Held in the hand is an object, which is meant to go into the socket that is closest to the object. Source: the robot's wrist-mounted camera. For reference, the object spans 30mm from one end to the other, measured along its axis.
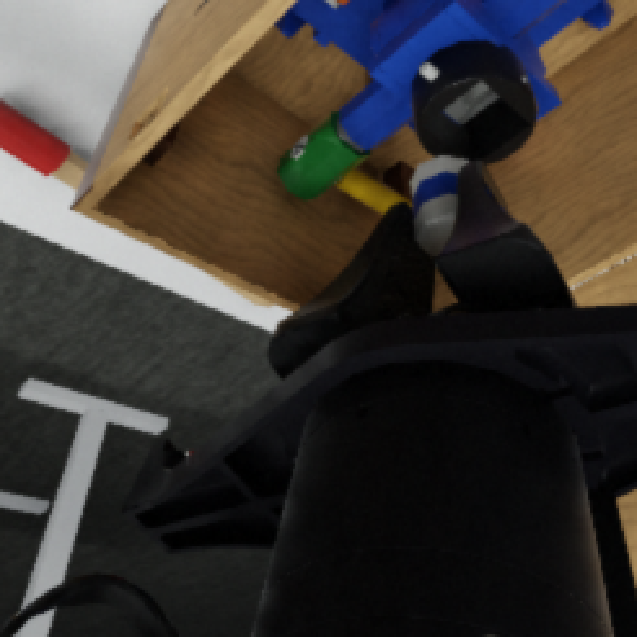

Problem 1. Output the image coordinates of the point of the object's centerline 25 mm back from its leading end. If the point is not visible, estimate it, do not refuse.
(450, 229)
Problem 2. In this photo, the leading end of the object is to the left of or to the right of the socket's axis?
Left
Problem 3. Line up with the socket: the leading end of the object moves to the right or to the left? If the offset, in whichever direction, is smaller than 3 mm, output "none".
Right
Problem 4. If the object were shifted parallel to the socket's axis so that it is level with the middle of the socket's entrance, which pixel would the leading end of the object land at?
(437, 141)
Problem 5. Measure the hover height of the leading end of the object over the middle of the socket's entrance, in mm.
18.2 mm
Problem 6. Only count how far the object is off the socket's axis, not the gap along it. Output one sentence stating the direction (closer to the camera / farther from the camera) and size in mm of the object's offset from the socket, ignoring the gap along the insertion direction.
The object is 3.7 mm farther from the camera.
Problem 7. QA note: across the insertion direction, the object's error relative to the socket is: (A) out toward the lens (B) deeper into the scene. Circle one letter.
B
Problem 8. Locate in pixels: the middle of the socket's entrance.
(477, 125)
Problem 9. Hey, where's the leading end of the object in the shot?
(443, 175)
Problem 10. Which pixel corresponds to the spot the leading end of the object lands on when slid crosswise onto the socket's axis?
(485, 159)
